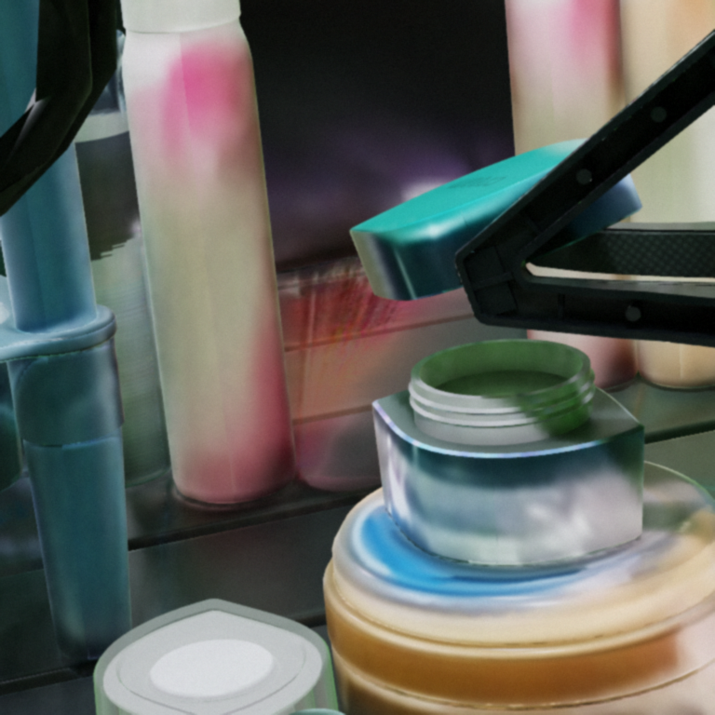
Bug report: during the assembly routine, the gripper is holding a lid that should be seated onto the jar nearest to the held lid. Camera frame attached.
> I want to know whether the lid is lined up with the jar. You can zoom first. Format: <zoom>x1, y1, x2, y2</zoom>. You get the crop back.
<zoom>290, 90, 690, 490</zoom>
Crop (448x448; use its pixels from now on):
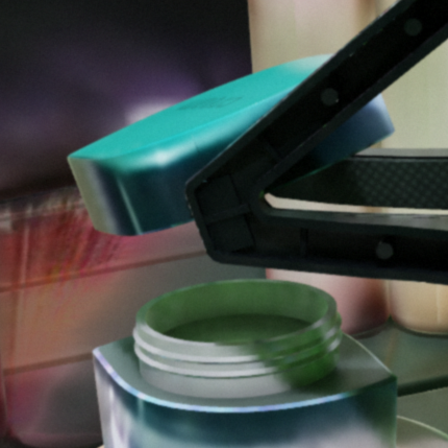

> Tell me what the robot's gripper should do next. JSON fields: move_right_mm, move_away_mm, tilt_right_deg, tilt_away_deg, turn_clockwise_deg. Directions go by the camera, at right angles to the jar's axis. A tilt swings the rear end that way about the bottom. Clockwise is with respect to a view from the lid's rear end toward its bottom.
{"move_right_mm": -2.3, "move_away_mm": 4.3, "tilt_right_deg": 18, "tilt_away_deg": -9, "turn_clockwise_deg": 0}
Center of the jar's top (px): [236, 311]
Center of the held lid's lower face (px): [240, 183]
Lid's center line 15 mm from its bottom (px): [208, 103]
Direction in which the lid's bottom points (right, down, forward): [0.38, 0.91, 0.15]
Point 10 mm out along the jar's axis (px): [232, 257]
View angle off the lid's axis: 83 deg
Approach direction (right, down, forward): [0.08, 0.94, 0.32]
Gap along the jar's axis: 25 mm
